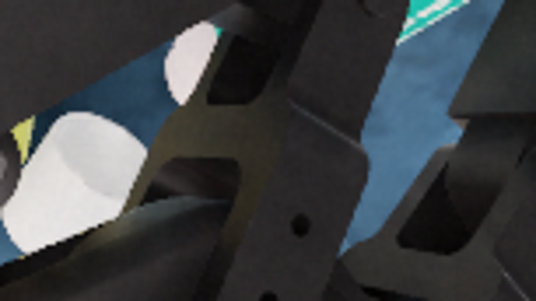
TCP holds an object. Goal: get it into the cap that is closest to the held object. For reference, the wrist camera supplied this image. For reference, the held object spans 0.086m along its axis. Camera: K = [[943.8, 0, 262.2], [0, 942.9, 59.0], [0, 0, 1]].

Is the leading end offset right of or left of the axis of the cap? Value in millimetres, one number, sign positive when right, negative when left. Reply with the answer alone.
+6.2
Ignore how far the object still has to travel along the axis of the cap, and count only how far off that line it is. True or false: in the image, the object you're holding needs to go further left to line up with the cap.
True
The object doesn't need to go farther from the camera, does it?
Yes, it does.
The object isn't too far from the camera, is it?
No, it isn't.
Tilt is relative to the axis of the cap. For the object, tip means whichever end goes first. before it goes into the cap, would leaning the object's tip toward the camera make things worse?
no
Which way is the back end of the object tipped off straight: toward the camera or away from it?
The back end is tipped toward the camera.
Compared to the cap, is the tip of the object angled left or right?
Left.
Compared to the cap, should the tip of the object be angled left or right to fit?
Right.
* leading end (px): (198, 88)
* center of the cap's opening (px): (107, 155)
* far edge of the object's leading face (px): (215, 69)
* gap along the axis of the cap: 28.2 mm
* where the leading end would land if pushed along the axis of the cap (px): (124, 180)
